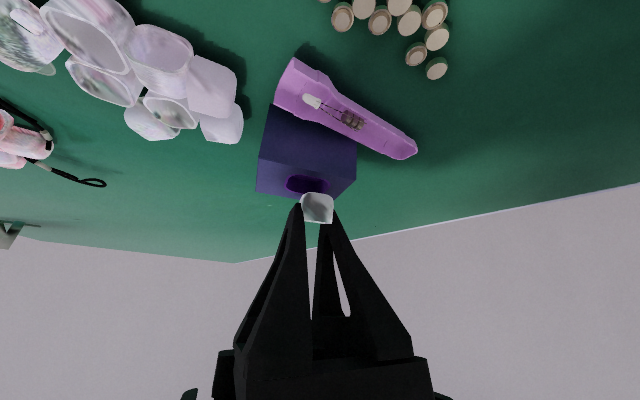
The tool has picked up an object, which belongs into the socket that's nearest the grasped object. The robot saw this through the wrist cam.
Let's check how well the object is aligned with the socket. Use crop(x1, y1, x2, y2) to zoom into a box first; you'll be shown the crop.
crop(260, 160, 370, 270)
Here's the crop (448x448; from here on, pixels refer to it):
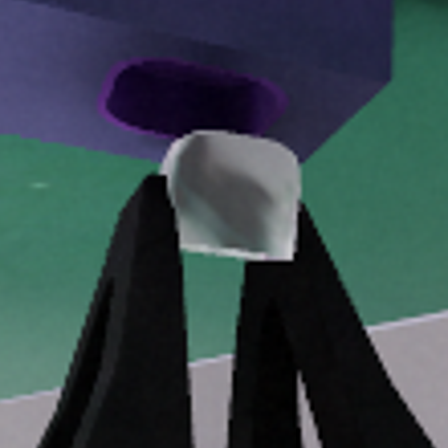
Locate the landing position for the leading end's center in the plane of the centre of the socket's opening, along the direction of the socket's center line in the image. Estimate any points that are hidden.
(234, 128)
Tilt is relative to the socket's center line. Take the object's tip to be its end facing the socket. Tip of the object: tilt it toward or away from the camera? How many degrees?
Away, 13°
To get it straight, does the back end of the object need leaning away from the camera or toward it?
Toward the camera
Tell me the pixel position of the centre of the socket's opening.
(190, 106)
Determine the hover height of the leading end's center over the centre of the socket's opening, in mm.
2
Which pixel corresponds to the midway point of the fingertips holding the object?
(213, 200)
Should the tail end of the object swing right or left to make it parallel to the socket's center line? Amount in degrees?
2 degrees right
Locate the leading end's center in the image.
(233, 142)
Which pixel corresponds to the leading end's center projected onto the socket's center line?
(188, 120)
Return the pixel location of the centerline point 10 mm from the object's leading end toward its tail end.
(225, 208)
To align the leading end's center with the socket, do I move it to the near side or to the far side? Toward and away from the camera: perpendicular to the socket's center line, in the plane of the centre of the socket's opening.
near side
